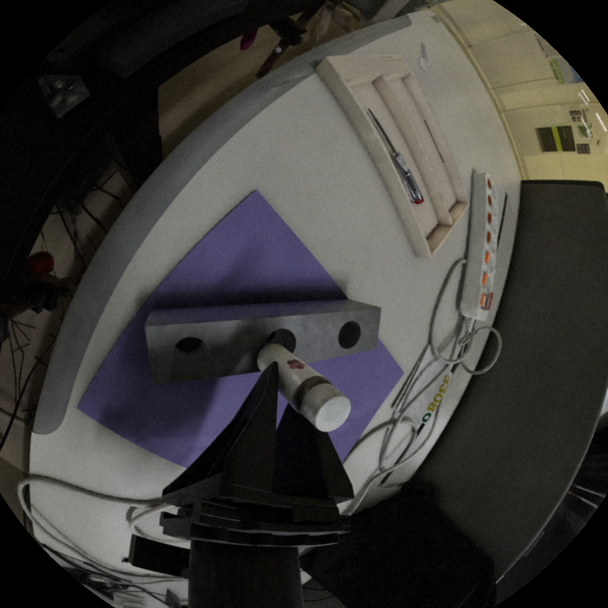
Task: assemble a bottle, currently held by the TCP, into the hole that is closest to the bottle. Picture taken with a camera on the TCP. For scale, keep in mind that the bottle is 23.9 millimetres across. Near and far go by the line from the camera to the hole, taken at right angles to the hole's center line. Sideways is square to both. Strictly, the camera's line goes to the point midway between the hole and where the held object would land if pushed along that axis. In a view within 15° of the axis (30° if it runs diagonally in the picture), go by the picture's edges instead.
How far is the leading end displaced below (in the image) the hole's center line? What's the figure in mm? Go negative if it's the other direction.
12

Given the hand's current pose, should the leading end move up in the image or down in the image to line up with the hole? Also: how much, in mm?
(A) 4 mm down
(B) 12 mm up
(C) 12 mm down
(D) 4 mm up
B
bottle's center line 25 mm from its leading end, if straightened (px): (286, 372)

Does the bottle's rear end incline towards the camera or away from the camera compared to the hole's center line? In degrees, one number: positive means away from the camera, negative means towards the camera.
0

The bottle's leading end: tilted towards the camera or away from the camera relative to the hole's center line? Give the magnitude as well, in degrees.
0 deg
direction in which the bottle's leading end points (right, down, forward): [-0.49, -0.17, 0.86]
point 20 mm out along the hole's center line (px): (293, 354)
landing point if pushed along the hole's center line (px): (271, 357)
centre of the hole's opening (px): (280, 345)
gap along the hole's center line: 1 mm
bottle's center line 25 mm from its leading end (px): (286, 372)
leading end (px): (271, 358)
